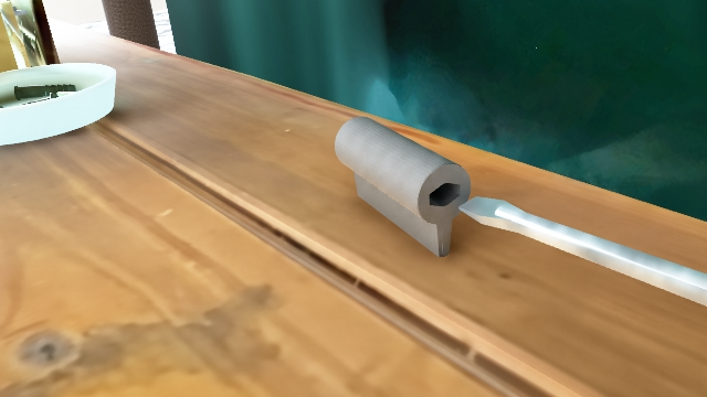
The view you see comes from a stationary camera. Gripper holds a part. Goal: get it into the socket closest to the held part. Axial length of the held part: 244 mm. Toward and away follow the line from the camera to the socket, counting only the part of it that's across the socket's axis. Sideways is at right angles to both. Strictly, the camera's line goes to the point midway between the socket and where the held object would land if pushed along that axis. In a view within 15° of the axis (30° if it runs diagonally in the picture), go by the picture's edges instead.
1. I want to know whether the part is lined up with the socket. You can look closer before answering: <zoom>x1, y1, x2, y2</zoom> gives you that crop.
<zoom>400, 150, 560, 310</zoom>
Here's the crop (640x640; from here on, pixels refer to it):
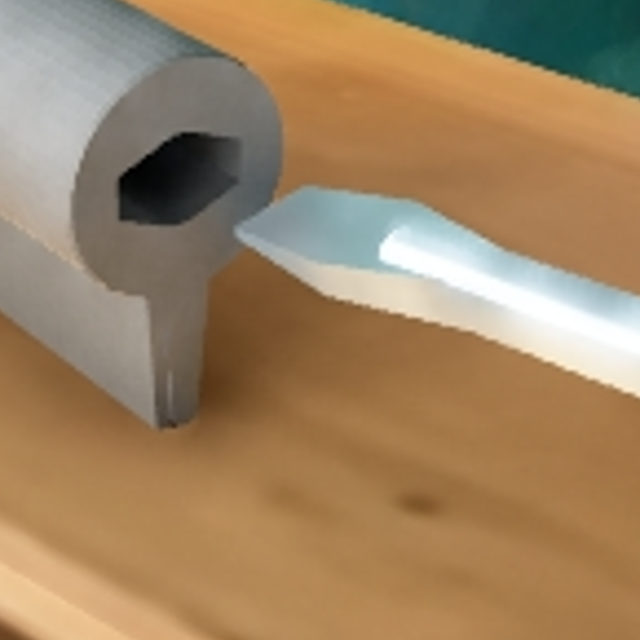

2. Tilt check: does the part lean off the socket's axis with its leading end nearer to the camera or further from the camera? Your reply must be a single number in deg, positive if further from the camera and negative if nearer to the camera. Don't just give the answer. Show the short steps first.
If it were straight, the part would be seen about 45° from end-on
It's seen about 40° from end-on
Its rear end leans 45 - 40 = 5° nearer to the camera, so its leading end points further from the camera
Answer: 5

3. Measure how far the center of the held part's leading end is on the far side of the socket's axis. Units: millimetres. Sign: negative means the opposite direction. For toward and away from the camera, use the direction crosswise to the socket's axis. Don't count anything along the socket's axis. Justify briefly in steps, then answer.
Leading end at (271, 211), socket at (179, 179)
Gap along the axis ≈ 0.3 mm
Pushed straight in, it lands at (269, 210)
Its miss has a component of 91.9 px further from the camera
Scale that way ≈ 9.51 px/mm
Offset = 91.9 / 9.51 = 9.7 mm
Answer: 9.7

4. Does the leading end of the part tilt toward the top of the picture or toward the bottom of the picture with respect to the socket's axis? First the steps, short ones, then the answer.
Leading end at (271, 211)
30 mm back along its center line: (546, 312)
If it were straight, that would be at (546, 376)
The difference has a component of 54.1 px toward the top of the picture
At about 15.03 px/mm, that's 54.1 / 15.03 = 3.6 mm
Its rear end leans asin(3.6 / 30) = 7° that way, so its leading end points toward the bottom of the picture
Answer: down

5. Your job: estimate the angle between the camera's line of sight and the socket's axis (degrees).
43°

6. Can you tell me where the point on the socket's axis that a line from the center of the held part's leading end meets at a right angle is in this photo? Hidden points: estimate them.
(182, 181)
